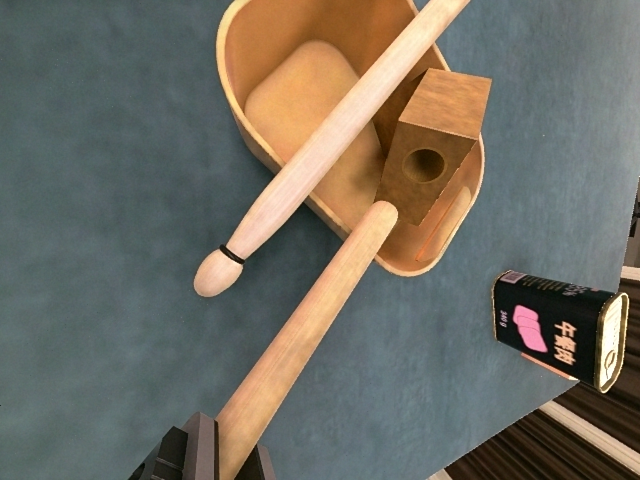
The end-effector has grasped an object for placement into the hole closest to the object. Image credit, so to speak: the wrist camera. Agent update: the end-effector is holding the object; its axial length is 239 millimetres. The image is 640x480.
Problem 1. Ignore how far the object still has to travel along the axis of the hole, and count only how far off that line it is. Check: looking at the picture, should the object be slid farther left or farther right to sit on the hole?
Farther right
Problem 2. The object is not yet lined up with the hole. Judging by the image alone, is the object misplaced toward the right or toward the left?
Toward the left
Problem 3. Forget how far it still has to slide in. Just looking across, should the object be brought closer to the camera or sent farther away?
closer
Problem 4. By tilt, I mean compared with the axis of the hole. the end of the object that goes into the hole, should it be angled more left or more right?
left
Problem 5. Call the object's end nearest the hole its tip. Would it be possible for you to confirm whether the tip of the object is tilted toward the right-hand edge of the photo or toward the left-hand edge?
It is tilted toward the right-hand edge.
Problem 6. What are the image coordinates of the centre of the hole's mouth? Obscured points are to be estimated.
(423, 166)
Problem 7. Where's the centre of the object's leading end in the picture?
(386, 209)
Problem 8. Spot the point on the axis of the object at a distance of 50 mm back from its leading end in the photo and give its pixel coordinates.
(336, 282)
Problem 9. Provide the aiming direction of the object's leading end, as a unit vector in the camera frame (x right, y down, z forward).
[0.57, -0.70, 0.42]
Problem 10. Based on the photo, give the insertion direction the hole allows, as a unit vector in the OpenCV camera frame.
[0.47, -0.76, 0.45]
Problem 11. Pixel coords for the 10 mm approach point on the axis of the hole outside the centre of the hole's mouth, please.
(417, 180)
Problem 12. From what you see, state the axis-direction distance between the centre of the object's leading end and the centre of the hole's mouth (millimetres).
13 mm
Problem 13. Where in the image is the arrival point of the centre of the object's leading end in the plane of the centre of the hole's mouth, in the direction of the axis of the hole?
(393, 193)
